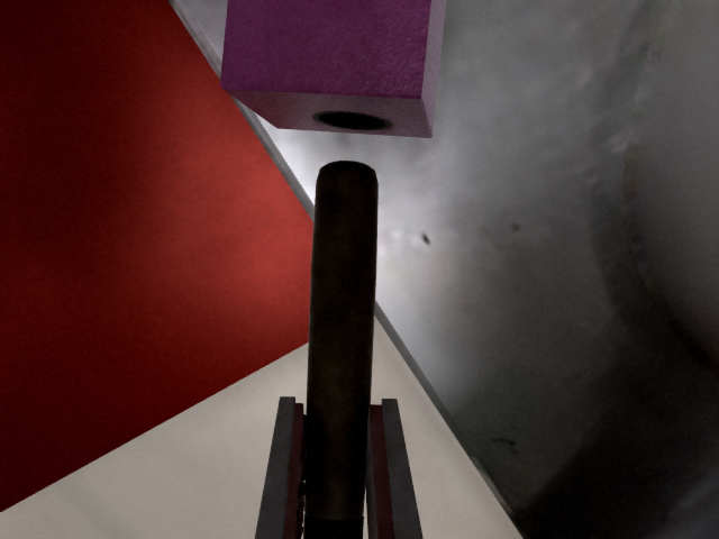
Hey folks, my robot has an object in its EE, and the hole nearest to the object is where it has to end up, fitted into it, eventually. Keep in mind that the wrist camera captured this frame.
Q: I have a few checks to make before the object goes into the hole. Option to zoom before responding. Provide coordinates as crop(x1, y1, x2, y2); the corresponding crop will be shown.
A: crop(220, 50, 560, 390)
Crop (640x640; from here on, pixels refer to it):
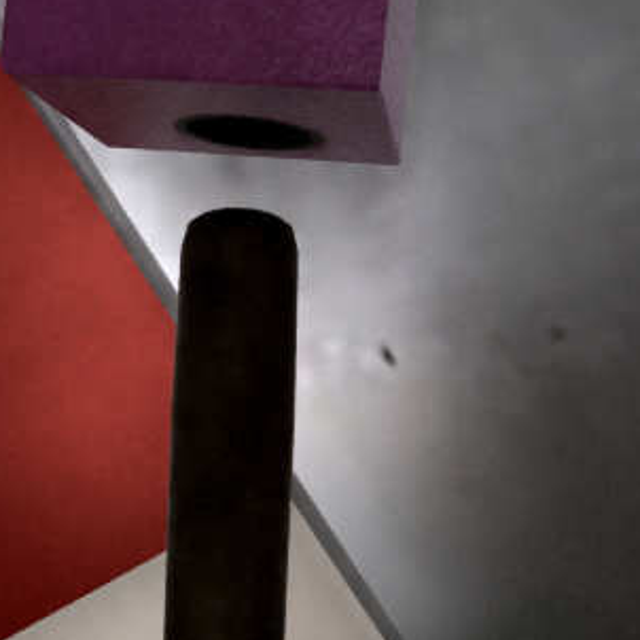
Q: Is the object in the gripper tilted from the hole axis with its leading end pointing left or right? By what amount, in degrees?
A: 3 deg left
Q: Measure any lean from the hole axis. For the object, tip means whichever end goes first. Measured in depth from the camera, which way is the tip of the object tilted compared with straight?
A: Away from the camera
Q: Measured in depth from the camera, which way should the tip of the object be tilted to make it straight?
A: Toward the camera
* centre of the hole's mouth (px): [249, 133]
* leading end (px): [240, 222]
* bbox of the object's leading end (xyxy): [186, 203, 295, 240]
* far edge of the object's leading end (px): [239, 240]
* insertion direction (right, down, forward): [0.10, -0.99, -0.02]
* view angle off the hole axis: 78 deg
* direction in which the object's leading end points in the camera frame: [0.03, -0.98, 0.17]
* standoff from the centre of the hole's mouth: 11.4 mm
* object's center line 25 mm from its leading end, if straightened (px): [222, 405]
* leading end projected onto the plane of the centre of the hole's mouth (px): [248, 139]
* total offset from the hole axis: 3.3 mm
